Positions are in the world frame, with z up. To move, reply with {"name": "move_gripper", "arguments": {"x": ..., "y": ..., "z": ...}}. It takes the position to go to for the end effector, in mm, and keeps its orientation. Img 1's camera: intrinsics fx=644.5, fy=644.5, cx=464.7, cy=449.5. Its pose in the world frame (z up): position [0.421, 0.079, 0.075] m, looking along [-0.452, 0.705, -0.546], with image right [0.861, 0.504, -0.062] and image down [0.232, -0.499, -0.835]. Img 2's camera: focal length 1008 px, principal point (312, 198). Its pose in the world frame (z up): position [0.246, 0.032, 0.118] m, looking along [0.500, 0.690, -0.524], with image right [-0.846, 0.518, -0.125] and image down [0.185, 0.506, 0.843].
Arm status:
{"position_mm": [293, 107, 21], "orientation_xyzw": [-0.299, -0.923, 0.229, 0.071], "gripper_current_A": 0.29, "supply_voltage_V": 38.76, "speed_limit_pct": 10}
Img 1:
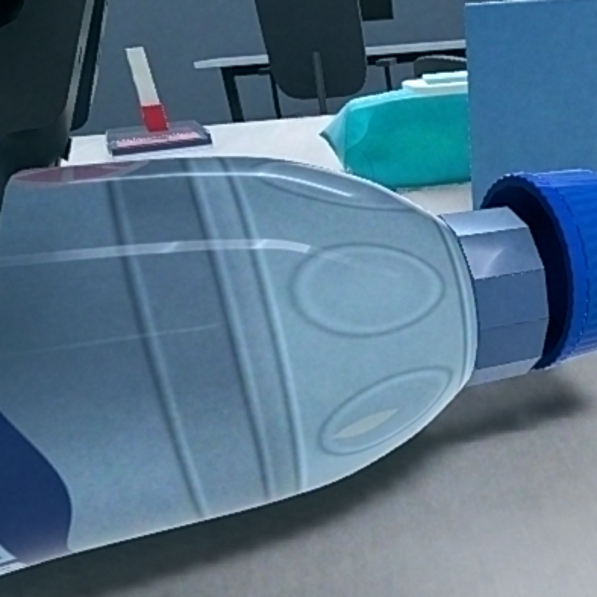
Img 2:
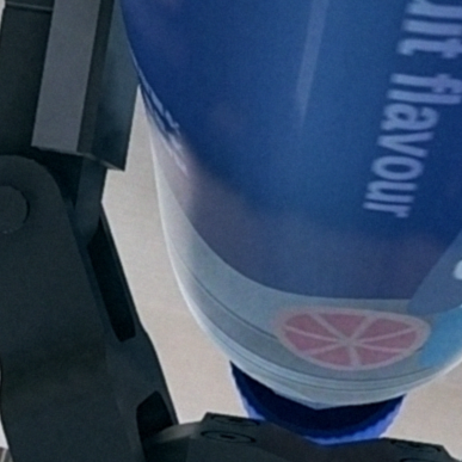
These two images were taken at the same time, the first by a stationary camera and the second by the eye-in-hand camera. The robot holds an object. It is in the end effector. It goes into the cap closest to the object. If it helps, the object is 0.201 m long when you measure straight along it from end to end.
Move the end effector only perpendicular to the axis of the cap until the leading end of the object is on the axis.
{"name": "move_gripper", "arguments": {"x": 293, "y": 107, "z": 24}}
